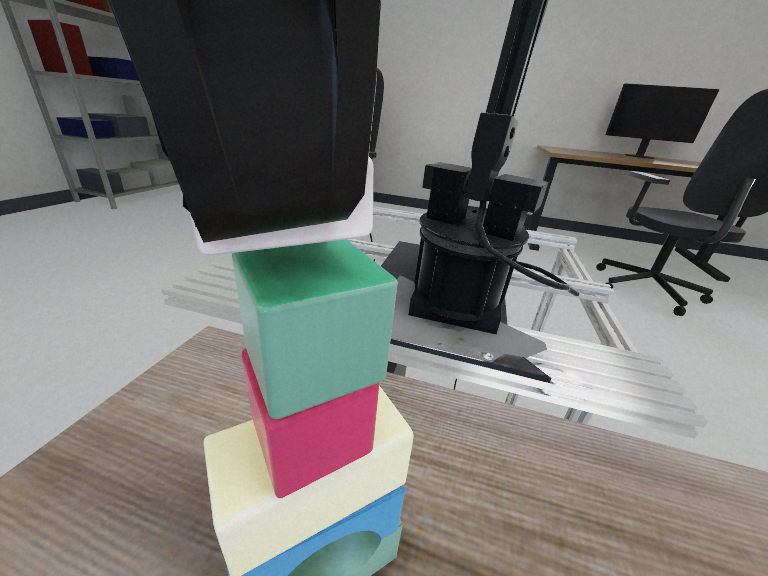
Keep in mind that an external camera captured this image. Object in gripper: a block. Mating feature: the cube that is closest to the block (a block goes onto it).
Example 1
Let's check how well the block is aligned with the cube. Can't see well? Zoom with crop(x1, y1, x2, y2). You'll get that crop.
crop(100, 10, 510, 420)
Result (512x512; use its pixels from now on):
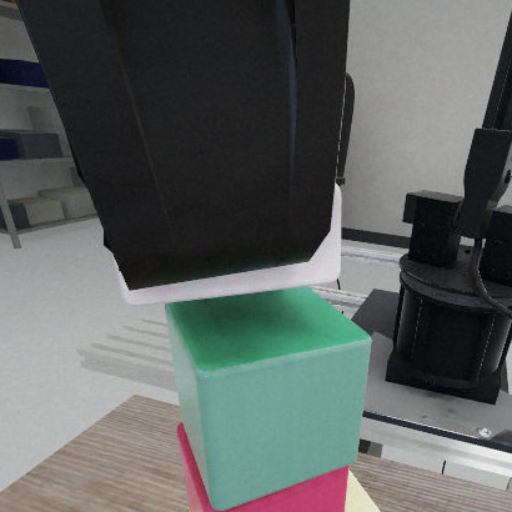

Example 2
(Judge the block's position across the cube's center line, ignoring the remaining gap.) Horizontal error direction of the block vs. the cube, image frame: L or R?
L

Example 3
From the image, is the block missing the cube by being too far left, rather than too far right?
Yes

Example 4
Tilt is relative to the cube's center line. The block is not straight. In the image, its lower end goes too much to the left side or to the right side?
right

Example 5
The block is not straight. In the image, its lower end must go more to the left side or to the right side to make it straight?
left

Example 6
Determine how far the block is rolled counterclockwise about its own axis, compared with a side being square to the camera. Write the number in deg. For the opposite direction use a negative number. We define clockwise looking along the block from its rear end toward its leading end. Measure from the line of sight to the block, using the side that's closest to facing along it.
+11.6

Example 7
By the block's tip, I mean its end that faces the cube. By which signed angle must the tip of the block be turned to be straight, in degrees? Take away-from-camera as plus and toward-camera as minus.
+6.1°

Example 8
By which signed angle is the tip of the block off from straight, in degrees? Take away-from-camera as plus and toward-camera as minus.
-6.1°
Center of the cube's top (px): x=264, y=316
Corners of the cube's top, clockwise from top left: x=161, y=297, x=305, y=280, x=377, y=337, x=195, y=374
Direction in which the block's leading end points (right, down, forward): [-0.02, 0.92, 0.39]
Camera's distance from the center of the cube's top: 7.6 cm

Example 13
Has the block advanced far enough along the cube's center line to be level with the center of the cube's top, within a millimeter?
No
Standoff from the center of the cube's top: 7.8 mm
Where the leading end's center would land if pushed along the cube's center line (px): x=225, y=316
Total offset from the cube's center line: 6.7 mm
